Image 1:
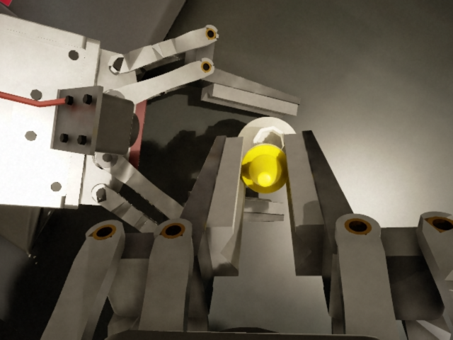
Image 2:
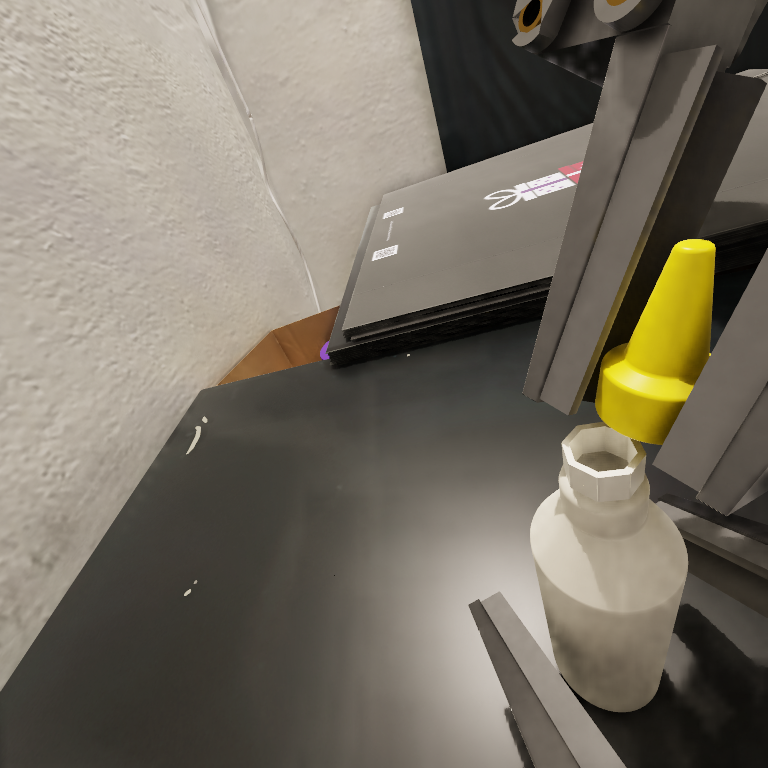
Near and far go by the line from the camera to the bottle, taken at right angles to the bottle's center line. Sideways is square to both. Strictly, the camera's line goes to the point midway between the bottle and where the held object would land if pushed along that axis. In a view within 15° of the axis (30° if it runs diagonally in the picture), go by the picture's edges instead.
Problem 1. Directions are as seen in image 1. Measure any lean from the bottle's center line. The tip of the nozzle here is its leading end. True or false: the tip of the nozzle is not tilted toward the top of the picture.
False
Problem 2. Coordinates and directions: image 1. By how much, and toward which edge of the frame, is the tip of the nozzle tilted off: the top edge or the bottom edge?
8° toward the top edge
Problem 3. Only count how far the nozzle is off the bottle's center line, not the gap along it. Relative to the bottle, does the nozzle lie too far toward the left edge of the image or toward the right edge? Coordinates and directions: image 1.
It lies too far toward the left edge.
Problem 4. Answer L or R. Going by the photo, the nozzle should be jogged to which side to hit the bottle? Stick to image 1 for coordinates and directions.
R
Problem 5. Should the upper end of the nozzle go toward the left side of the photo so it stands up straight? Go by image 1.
No
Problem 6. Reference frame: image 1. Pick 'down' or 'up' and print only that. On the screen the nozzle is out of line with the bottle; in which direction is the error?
down
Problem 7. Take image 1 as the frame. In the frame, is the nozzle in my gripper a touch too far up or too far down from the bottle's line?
down
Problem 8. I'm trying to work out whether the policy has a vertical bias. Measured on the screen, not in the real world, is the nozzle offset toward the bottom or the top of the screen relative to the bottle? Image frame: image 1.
Bottom
